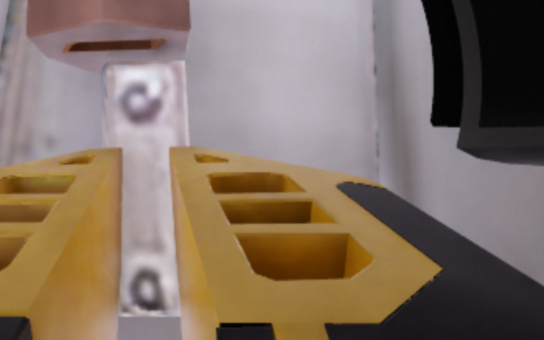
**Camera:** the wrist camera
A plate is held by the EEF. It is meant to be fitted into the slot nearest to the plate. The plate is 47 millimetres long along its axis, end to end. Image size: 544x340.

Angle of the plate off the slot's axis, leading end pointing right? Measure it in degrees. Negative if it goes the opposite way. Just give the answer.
-0.7
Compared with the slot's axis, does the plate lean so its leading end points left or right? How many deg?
left, 0.7 deg
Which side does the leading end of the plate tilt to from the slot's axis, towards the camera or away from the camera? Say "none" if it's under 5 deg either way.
towards
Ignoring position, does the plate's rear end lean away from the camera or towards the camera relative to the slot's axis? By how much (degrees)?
away, 6.3 deg
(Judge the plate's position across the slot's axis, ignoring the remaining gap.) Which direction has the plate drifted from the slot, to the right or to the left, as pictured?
It has drifted to the right.
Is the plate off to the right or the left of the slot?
It's off to the right.
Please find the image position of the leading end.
[141, 61]
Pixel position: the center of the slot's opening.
[112, 45]
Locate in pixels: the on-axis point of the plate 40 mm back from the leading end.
[149, 280]
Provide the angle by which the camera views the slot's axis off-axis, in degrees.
76.2 deg
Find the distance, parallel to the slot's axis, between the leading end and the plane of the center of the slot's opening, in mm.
3.1 mm
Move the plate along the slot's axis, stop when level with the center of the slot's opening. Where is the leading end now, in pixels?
[141, 45]
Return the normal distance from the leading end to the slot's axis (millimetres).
5.6 mm
